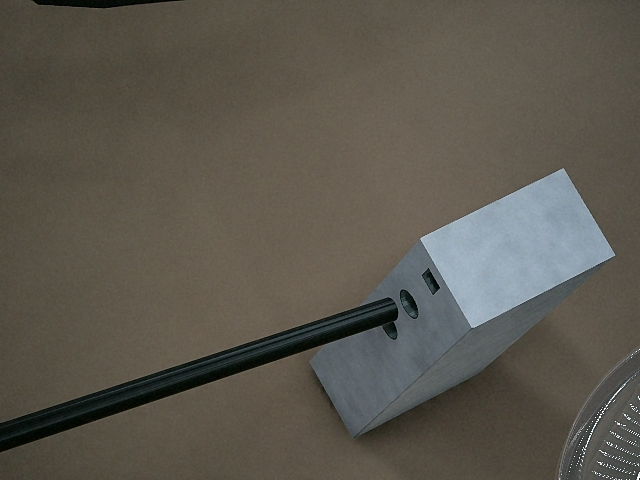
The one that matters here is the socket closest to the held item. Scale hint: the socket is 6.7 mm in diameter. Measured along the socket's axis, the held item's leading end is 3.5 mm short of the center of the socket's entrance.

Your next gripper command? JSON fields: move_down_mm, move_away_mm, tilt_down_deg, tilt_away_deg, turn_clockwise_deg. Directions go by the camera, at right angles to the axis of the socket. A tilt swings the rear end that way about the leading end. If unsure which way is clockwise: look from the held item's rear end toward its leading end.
{"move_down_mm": 0.8, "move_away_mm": -3.0, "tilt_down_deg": 7, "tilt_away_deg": 12, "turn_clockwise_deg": 0}
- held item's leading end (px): [390, 309]
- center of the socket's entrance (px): [409, 304]
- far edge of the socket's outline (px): [403, 306]
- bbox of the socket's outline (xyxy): [400, 290, 417, 317]
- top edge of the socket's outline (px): [402, 290]
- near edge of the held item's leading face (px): [397, 306]
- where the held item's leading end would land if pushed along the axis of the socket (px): [402, 303]
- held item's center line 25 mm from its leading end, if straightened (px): [300, 354]
